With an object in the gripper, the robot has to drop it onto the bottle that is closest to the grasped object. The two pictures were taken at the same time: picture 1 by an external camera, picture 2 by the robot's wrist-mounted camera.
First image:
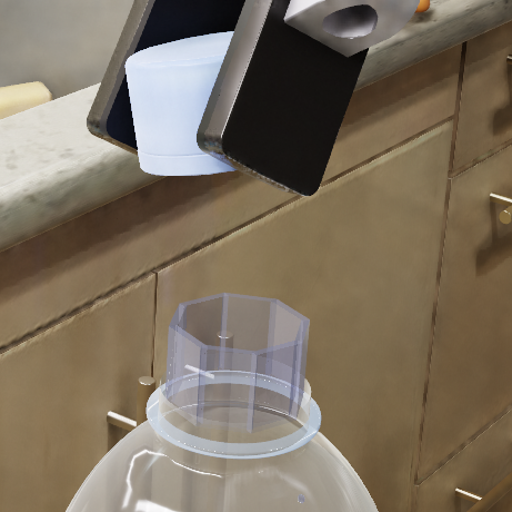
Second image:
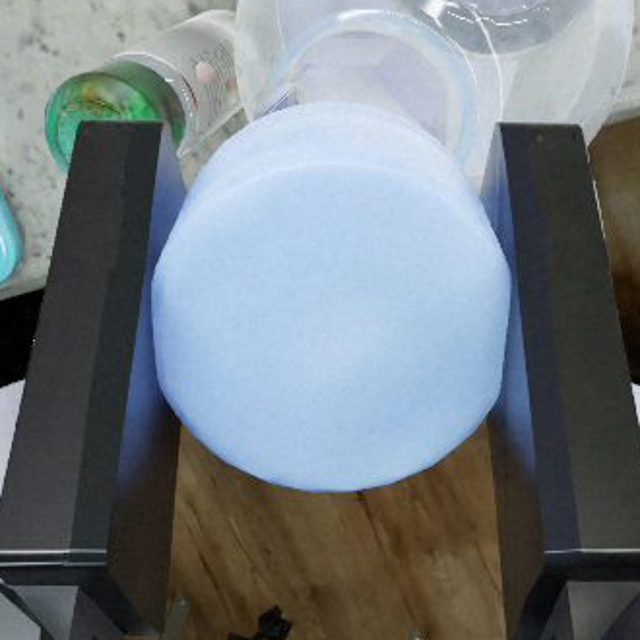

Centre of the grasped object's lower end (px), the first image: (229, 153)
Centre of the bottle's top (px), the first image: (240, 322)
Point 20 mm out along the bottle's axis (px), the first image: (247, 214)
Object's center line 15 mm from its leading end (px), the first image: (215, 65)
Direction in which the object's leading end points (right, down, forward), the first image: [0.15, 0.96, 0.25]
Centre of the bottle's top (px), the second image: (341, 152)
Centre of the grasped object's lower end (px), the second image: (332, 252)
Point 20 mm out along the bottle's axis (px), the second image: (297, 213)
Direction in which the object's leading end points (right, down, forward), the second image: [-0.02, -0.29, 0.96]
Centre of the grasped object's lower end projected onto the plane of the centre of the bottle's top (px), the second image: (389, 155)
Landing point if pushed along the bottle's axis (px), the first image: (219, 309)
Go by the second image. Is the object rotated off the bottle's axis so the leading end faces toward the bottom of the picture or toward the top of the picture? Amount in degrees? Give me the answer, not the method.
Down, 5°
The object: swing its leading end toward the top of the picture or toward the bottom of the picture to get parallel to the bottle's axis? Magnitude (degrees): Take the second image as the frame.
Up, 5°
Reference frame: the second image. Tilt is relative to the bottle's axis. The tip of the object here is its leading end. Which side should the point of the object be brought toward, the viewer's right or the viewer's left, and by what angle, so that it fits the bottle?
The viewer's right, 14°
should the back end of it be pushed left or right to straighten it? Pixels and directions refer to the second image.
left
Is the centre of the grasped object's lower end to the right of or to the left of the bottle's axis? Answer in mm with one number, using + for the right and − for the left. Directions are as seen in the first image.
-3.7
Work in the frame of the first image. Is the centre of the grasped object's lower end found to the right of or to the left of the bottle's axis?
Left
